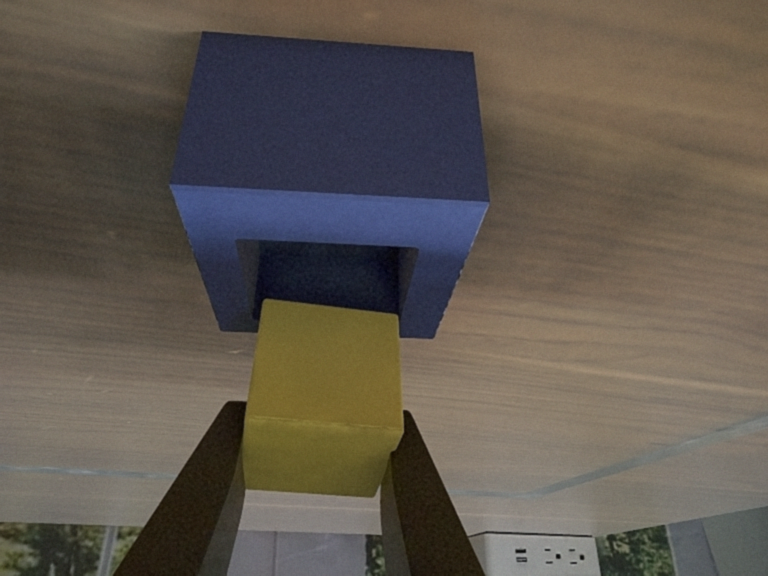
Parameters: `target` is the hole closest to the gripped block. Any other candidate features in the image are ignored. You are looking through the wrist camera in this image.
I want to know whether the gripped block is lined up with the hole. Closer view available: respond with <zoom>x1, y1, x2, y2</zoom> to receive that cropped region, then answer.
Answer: <zoom>100, 60, 520, 480</zoom>
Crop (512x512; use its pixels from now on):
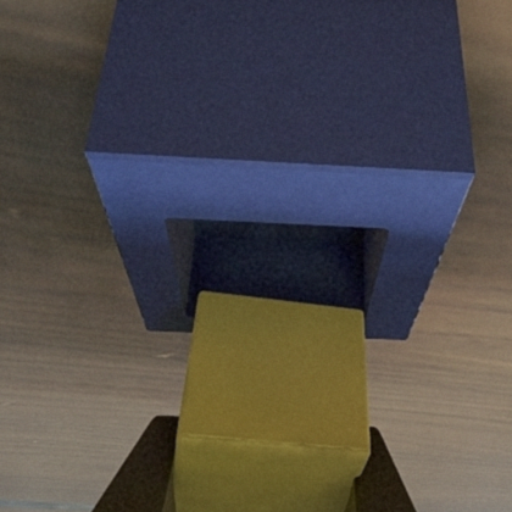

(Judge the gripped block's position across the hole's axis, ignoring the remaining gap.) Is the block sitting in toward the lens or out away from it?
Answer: out

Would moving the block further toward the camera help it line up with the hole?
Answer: Yes

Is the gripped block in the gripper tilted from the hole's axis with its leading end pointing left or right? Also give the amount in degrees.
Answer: 0 degrees

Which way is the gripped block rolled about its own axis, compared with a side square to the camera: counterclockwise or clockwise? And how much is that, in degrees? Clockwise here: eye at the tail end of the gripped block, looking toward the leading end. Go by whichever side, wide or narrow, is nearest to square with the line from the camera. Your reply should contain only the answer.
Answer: Clockwise, 5 degrees

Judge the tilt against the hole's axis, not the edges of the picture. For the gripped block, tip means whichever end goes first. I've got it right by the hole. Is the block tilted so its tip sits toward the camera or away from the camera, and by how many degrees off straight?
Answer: Tip away from the camera, 14°

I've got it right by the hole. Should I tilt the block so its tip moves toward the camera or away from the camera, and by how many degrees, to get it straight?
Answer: Tip toward the camera, 14°

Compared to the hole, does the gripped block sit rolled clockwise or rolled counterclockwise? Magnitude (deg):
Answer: Clockwise, 7 degrees

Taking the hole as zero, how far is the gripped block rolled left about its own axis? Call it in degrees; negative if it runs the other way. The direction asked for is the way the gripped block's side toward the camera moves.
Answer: -7

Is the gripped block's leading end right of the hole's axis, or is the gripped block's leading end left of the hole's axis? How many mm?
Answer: Left, 0.2 mm
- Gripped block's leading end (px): [272, 348]
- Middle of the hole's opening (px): [277, 277]
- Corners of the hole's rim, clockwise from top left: [163, 217], [390, 228], [364, 323], [186, 316]
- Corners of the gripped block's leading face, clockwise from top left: [199, 288], [364, 308], [333, 398], [190, 384]
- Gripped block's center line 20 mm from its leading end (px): [265, 461]
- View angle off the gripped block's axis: 52 degrees
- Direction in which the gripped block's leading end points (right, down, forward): [-0.02, -0.73, 0.69]
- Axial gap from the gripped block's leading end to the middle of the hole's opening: 3.4 mm
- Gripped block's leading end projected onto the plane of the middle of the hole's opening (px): [273, 329]
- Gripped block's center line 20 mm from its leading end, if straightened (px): [266, 474]
